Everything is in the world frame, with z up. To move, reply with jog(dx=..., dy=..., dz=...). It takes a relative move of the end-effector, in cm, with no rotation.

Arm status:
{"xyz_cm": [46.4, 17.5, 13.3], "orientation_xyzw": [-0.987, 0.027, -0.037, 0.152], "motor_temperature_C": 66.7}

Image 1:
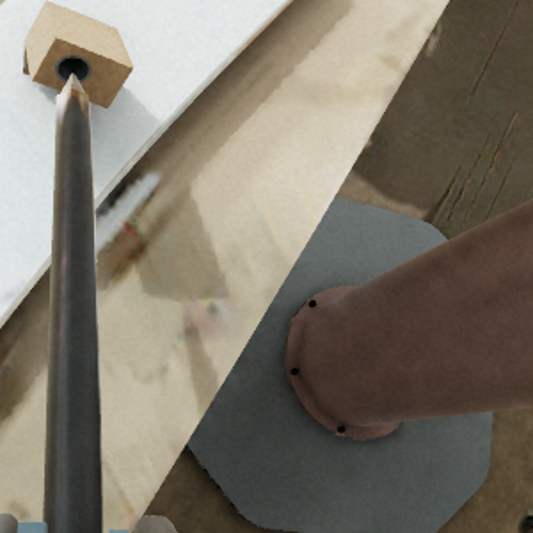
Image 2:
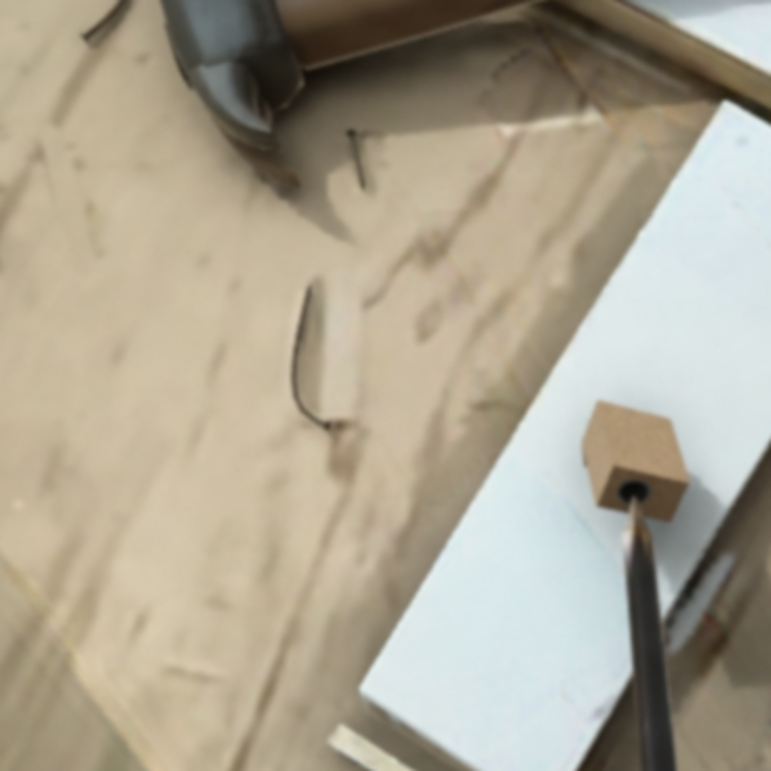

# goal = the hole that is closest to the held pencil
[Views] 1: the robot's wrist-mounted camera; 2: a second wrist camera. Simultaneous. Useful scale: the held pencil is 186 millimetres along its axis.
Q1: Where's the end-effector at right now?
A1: [46.4, 17.5, 13.3]
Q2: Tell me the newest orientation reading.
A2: [-0.987, 0.027, -0.037, 0.152]
